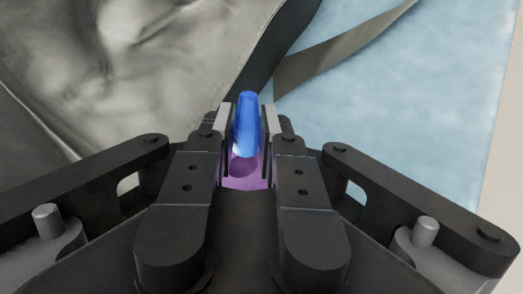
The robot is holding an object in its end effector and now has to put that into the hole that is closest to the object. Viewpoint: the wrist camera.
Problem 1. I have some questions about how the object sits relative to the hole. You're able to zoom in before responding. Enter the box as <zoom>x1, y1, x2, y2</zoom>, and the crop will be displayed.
<zoom>150, 40, 310, 200</zoom>
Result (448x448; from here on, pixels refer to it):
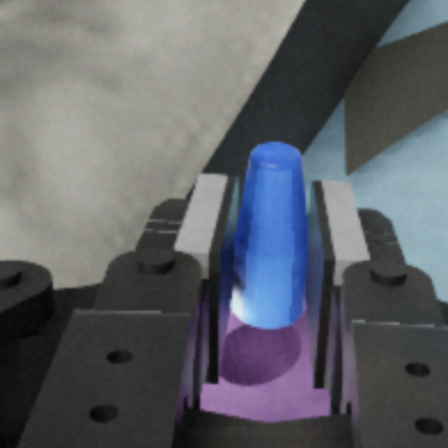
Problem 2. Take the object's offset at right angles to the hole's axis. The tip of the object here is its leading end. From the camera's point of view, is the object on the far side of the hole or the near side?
The near side
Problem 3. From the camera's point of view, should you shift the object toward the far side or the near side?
The far side
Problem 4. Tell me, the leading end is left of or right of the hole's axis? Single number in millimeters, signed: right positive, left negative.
4.8
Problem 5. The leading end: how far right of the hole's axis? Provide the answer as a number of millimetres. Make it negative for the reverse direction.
4.8
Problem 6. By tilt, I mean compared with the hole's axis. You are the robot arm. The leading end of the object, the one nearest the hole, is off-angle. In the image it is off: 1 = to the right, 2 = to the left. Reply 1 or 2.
2
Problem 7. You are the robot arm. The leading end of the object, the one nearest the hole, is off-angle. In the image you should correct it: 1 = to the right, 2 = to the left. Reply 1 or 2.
1
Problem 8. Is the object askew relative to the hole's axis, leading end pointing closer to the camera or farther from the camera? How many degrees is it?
0 degrees
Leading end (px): (267, 306)
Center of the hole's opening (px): (257, 351)
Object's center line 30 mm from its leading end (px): (275, 170)
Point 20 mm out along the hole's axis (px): (233, 279)
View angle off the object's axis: 52 degrees
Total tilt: 16 degrees
